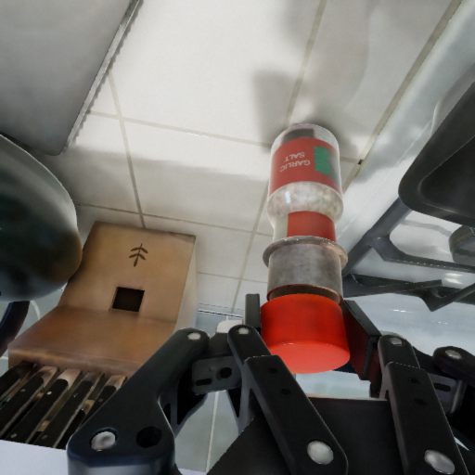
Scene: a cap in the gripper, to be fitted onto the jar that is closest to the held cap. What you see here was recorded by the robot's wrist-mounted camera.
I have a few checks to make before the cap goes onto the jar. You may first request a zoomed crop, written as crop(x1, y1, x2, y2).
crop(230, 200, 390, 360)
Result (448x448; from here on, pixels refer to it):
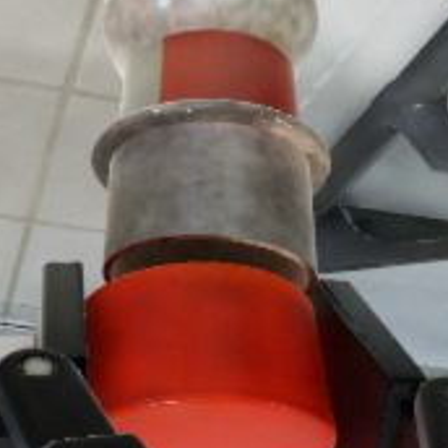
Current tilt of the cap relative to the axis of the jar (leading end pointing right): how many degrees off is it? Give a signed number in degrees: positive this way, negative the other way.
-5
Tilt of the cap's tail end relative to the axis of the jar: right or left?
Right
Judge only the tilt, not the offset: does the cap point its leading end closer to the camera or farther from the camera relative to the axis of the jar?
Farther
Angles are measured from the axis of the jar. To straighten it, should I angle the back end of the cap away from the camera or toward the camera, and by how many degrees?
Away from the camera, 6 degrees
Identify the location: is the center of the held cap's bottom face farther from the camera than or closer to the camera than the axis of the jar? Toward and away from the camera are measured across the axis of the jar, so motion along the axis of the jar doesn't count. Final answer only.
Farther
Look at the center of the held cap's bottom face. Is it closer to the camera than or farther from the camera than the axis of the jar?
Farther
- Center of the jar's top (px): (207, 280)
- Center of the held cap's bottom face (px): (192, 319)
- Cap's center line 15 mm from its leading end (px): (200, 399)
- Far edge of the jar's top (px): (206, 317)
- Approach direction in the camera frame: [0.11, -0.83, 0.54]
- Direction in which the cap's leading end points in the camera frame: [0.04, -0.77, 0.64]
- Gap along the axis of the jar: 5 mm
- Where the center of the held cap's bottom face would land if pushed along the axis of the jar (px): (193, 295)
